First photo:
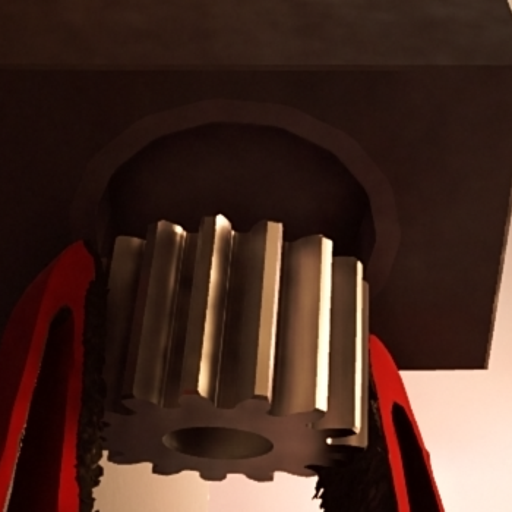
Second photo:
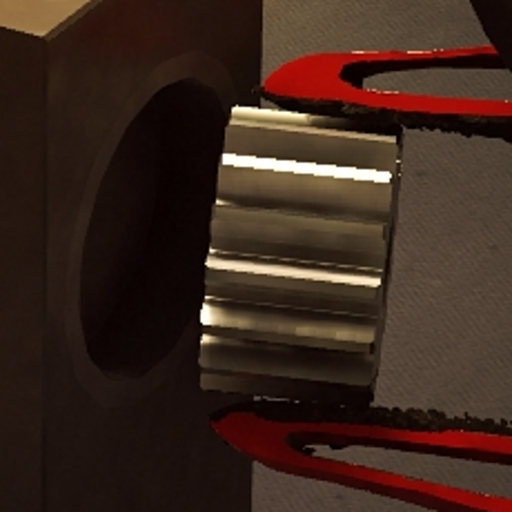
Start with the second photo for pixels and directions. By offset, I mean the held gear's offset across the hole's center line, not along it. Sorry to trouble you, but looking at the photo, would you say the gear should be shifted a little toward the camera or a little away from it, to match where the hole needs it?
away
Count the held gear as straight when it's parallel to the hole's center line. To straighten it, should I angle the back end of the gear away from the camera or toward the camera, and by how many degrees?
Toward the camera, 20.7 degrees
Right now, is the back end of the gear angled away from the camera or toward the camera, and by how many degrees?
Away from the camera, 20.7 degrees
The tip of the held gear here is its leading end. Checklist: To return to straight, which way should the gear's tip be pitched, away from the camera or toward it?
The tip should be pitched 20.7° away from the camera.
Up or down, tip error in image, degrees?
Down 8.8°
